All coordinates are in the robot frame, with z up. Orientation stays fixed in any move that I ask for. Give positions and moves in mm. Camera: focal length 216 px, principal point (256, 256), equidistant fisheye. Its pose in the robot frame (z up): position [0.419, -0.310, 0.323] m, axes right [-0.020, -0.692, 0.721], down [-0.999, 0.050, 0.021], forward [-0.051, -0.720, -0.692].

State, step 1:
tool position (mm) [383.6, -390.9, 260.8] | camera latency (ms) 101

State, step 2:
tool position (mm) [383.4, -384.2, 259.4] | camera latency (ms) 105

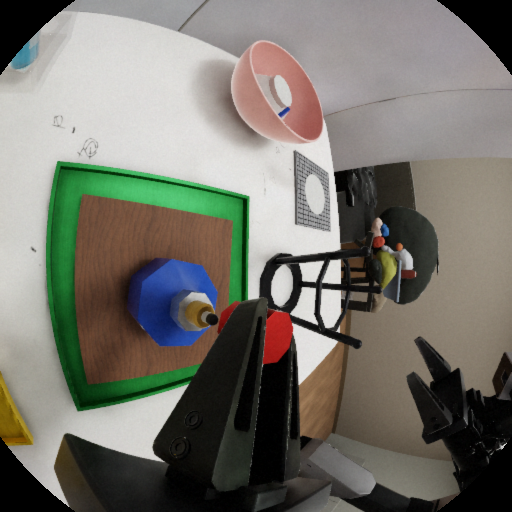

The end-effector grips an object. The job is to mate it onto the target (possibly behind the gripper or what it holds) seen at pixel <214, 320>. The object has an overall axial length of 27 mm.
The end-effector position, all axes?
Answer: [383.4, -384.2, 259.4]

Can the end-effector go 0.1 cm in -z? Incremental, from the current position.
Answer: [0.0, 0.0, -1.0]

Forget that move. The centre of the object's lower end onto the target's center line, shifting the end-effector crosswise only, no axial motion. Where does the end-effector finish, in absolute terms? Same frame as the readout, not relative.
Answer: [381.9, -381.3, 259.4]
